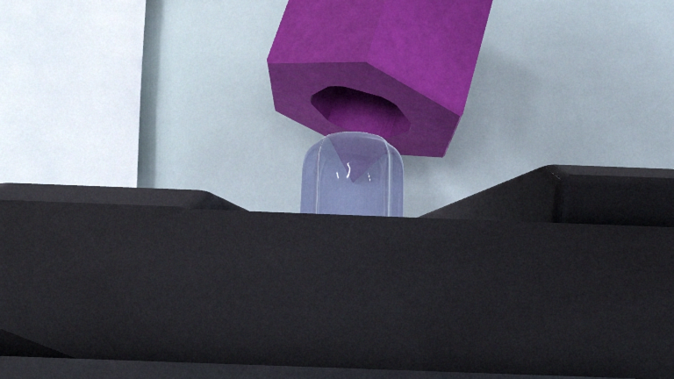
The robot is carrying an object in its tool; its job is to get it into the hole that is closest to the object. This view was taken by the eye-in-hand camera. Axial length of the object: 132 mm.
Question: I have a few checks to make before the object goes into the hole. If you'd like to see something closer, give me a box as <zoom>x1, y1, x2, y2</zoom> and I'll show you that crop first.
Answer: <zoom>240, 0, 480, 240</zoom>
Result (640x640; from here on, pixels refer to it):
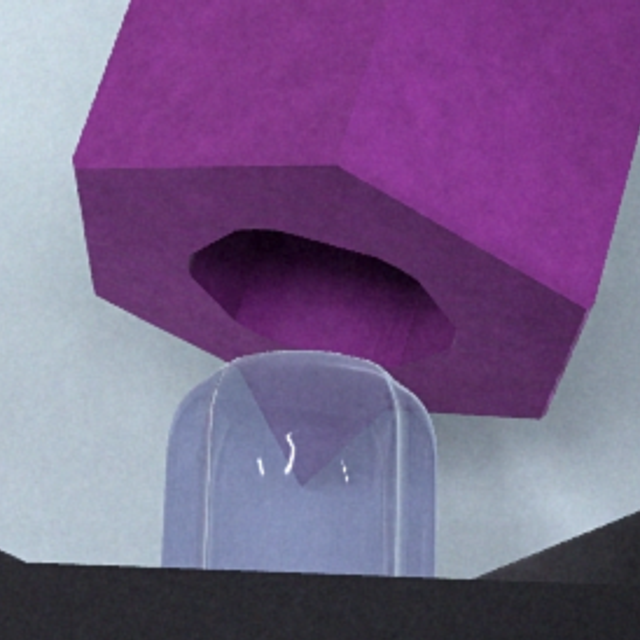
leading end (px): (303, 375)
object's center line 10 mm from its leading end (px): (300, 509)
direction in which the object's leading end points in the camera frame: [0.03, -0.94, 0.34]
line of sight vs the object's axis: 67°
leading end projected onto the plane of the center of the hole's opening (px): (337, 268)

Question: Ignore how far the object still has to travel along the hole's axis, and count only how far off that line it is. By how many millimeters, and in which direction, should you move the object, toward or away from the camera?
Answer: 6.4 mm away from the camera

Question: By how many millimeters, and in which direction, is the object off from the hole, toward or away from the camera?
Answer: 6.4 mm toward the camera

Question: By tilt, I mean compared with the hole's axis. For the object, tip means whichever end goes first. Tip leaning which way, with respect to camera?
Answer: Away from the camera.

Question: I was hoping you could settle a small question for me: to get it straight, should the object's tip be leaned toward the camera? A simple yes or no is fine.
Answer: Yes

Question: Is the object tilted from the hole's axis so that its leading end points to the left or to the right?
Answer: left

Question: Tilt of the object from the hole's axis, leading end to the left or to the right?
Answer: left
